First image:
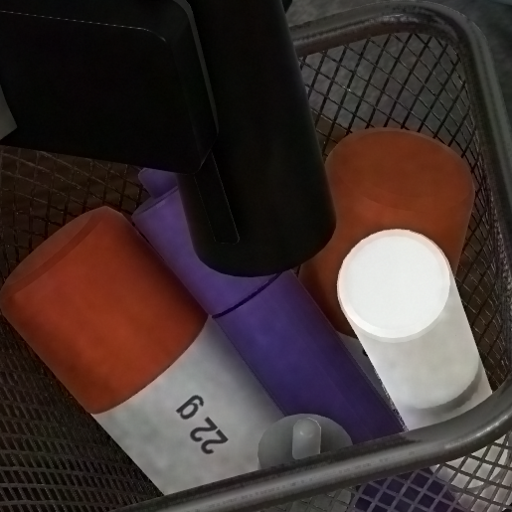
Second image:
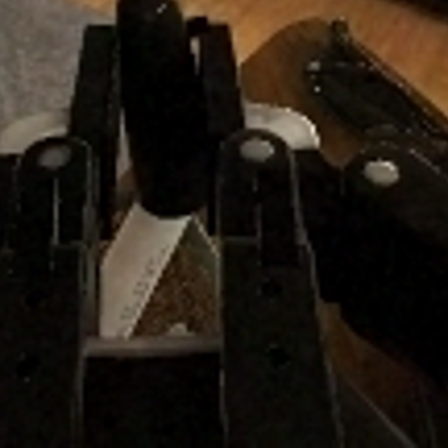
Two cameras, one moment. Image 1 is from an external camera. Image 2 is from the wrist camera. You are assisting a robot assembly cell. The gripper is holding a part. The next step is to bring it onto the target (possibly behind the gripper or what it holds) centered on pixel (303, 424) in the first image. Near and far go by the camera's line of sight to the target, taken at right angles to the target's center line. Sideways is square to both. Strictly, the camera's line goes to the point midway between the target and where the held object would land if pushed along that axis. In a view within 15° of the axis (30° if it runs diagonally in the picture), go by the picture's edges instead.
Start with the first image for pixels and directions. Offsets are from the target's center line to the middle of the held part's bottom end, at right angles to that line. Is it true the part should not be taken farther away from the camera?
No
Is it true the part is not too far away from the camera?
Yes
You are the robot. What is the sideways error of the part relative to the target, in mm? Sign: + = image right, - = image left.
+7 mm
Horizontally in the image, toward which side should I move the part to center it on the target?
The left.
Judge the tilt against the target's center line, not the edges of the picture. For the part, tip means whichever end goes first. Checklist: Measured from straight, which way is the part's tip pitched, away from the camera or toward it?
The tip is pitched 3° toward the camera.
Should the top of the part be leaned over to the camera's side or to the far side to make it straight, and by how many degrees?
To the camera's side, 3 degrees.
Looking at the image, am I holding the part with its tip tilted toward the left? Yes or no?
Yes
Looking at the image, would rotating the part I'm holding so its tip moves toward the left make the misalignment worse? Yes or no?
Yes
